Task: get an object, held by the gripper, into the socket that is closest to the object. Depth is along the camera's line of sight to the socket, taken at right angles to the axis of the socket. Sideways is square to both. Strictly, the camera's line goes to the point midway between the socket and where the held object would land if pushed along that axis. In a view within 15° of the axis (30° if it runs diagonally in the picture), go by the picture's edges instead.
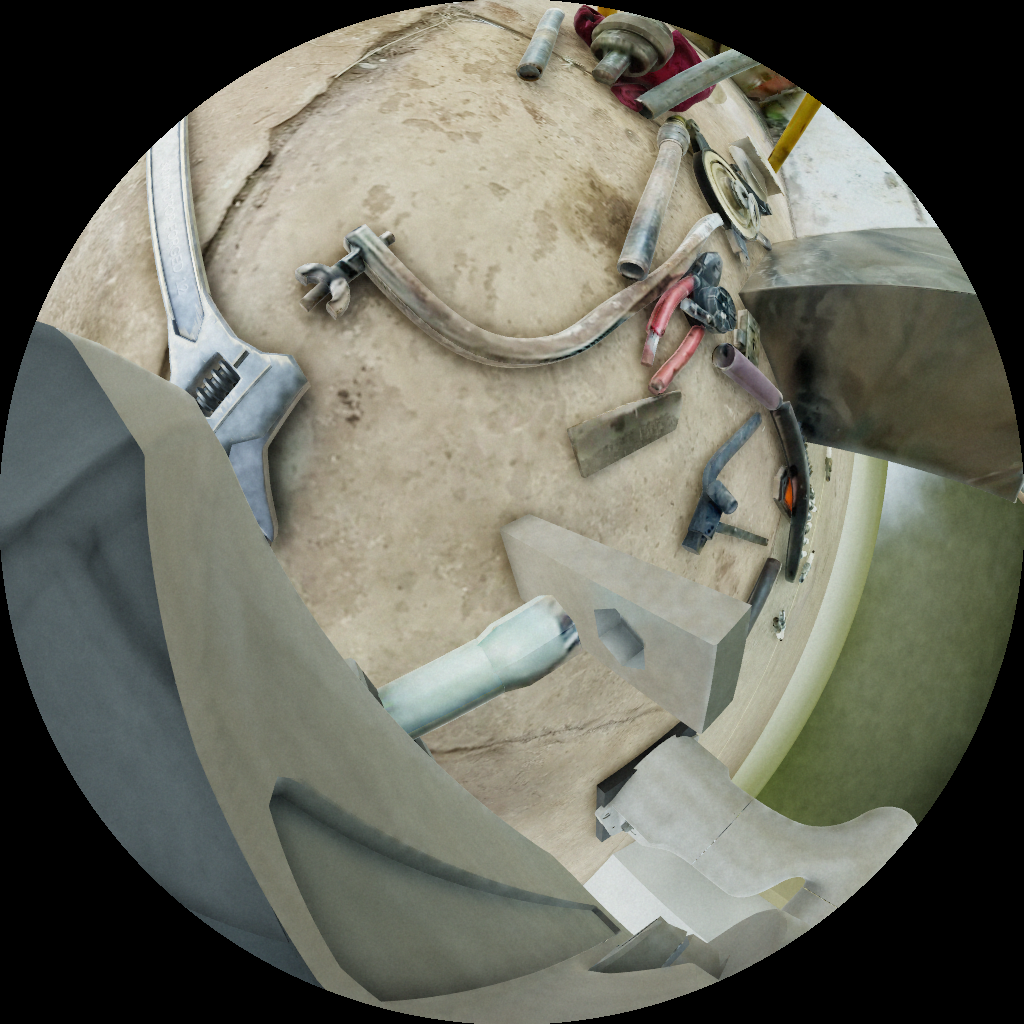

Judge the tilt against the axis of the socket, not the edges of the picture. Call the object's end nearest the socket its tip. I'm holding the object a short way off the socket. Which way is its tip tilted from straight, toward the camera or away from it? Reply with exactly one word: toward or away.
toward
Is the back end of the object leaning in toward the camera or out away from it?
away
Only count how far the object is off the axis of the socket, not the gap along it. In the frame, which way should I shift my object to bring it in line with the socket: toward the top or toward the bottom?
bottom
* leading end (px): (561, 621)
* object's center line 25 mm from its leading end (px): (502, 657)
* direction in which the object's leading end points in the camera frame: [0.85, -0.43, 0.30]
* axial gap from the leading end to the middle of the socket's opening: 15.7 mm
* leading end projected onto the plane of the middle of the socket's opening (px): (594, 600)
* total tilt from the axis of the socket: 4.5°
